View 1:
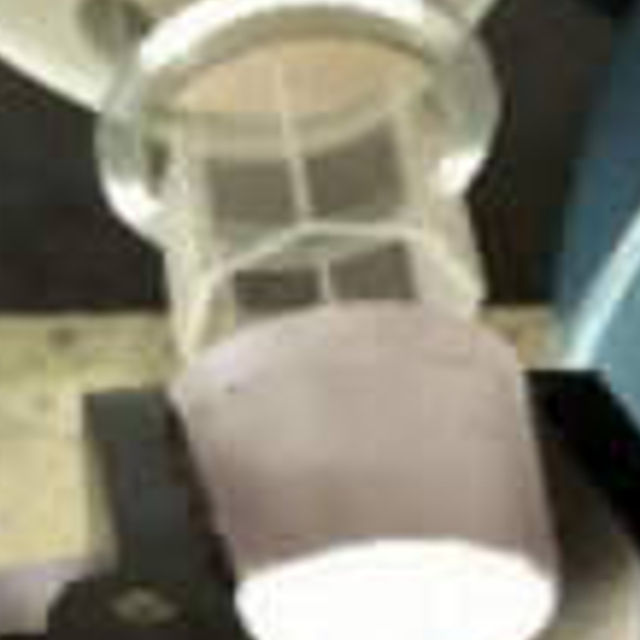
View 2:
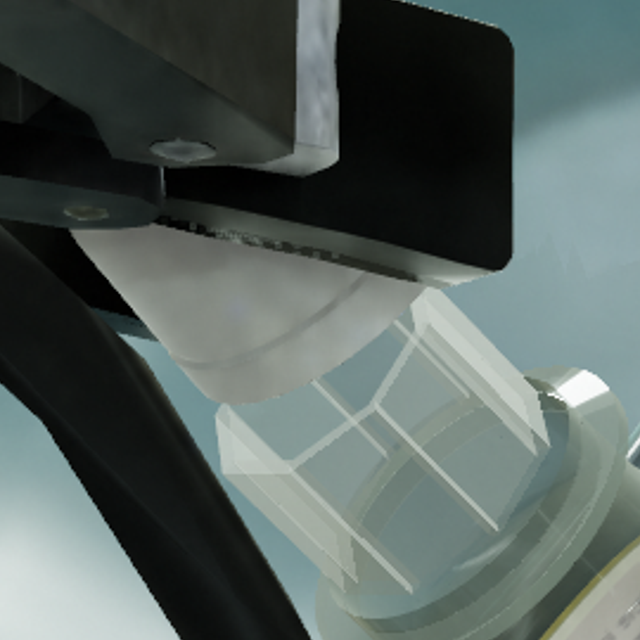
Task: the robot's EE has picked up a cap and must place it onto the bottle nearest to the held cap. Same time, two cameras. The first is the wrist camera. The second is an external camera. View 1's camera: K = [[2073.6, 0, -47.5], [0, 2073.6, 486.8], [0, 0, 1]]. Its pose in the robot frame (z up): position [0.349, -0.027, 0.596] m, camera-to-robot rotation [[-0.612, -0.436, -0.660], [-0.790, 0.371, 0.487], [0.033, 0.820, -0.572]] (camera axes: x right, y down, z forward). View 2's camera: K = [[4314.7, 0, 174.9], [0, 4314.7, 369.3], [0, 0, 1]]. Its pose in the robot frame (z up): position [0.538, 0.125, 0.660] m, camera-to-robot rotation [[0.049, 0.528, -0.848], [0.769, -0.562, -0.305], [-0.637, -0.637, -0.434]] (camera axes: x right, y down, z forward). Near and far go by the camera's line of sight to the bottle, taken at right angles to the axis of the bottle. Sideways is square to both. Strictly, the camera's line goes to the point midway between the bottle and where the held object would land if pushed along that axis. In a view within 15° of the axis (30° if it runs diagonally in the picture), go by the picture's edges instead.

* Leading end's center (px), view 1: (338, 406)
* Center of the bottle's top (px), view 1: (327, 321)
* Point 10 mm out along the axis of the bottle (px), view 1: (346, 425)
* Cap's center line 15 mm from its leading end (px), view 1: (363, 570)
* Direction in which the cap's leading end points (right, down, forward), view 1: [-0.04, -0.86, 0.51]
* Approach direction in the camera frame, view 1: [-0.03, -0.82, 0.57]
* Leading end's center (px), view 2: (332, 282)
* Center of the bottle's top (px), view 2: (319, 369)
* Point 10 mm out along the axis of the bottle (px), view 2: (244, 293)
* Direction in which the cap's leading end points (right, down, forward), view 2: [0.61, 0.69, 0.39]
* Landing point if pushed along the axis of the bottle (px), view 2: (346, 296)
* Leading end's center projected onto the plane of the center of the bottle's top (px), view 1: (334, 388)
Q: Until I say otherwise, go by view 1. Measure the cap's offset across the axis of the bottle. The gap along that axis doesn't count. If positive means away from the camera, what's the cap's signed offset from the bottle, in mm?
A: +9 mm
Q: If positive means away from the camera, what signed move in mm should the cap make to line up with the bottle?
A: -9 mm
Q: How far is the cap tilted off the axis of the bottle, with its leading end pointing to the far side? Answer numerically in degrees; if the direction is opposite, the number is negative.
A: -4
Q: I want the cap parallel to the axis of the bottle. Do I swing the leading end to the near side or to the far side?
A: Far side
